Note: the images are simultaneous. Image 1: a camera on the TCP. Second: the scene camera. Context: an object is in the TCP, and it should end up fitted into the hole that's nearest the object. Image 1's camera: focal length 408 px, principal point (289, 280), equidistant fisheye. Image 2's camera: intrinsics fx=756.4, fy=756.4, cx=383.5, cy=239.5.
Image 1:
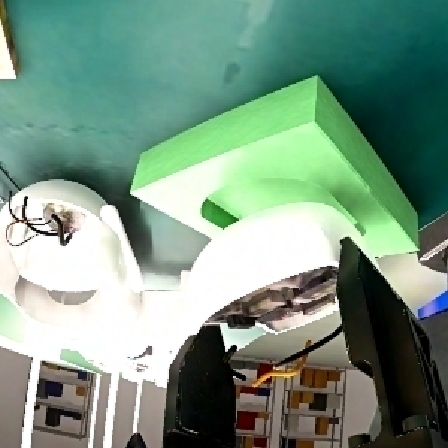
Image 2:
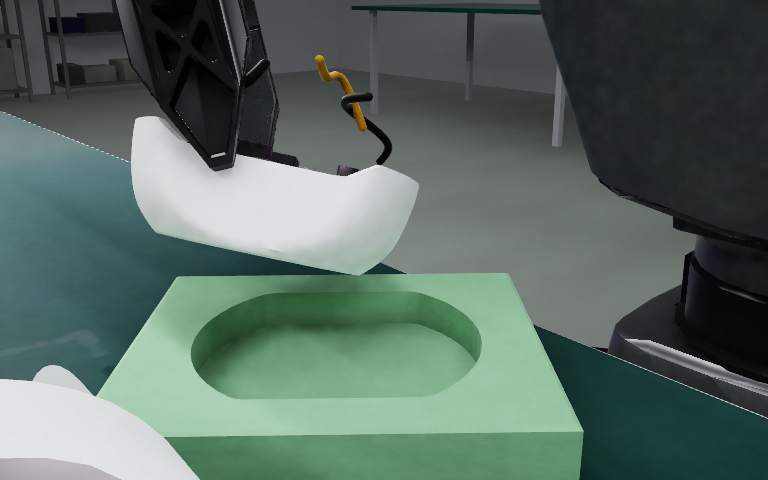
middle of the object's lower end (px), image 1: (271, 242)
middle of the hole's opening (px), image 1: (283, 223)
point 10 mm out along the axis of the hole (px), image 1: (282, 242)
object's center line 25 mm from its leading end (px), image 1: (291, 298)
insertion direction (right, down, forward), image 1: [0.08, -0.95, 0.31]
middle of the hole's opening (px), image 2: (337, 337)
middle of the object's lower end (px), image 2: (259, 254)
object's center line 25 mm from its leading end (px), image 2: (278, 169)
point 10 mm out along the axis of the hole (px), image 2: (336, 304)
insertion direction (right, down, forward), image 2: [0.01, 0.95, 0.32]
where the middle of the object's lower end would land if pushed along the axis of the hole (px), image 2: (263, 322)
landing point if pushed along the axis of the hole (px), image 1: (276, 197)
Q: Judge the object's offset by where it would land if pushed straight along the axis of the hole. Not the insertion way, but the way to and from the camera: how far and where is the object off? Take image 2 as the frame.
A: 13 mm too far from the camera
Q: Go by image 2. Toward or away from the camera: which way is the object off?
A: Away from the camera
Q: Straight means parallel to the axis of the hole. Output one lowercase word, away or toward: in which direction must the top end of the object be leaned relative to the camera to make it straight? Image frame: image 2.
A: toward
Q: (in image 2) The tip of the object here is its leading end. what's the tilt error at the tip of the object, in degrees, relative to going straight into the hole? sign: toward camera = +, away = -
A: +19°
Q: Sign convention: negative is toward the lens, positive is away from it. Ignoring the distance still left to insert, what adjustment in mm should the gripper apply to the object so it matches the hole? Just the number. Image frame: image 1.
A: 25
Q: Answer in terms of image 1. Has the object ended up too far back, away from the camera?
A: No
